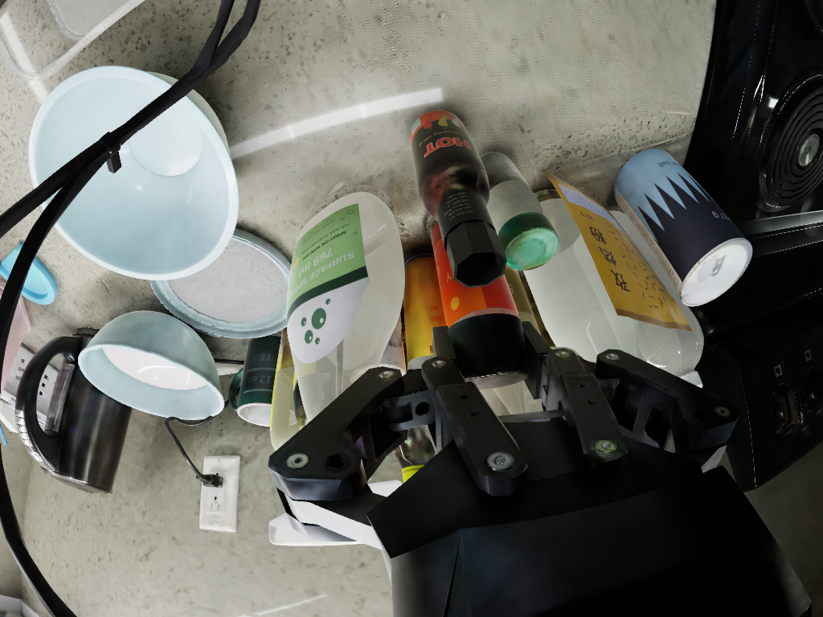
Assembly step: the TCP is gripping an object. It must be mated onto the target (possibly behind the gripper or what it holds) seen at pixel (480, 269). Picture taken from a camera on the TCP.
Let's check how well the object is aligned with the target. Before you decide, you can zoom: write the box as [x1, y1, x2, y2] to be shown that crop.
[340, 210, 580, 450]
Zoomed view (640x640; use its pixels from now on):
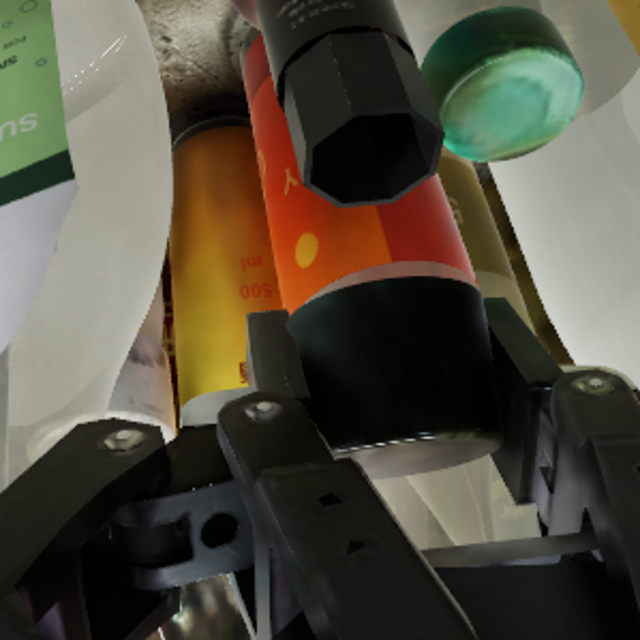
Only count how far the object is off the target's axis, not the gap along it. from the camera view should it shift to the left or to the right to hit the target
to the right
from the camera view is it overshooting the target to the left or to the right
to the left
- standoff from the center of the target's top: 33.6 mm
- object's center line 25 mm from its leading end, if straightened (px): [416, 445]
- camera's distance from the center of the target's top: 18.3 cm
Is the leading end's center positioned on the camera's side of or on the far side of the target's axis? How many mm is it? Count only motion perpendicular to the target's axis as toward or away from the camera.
far side, 0.1 mm
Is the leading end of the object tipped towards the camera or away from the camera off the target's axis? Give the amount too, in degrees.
towards, 13 degrees
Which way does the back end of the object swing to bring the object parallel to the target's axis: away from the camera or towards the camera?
towards
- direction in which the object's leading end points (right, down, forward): [-0.06, -0.92, 0.39]
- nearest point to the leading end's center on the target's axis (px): [416, 304]
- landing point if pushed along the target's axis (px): [344, 168]
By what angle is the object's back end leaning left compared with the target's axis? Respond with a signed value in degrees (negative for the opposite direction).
6
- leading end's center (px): [383, 314]
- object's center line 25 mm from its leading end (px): [403, 458]
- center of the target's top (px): [373, 160]
